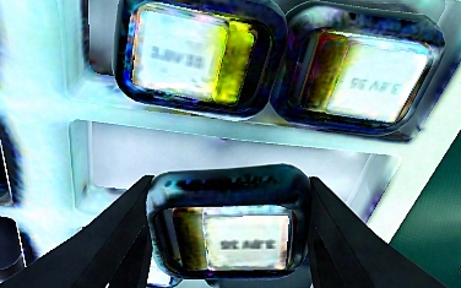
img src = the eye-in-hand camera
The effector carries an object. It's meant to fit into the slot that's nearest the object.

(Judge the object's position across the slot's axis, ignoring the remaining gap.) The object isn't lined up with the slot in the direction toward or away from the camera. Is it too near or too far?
Too near
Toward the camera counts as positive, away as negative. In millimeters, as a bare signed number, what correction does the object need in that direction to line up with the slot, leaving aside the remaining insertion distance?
-10.5
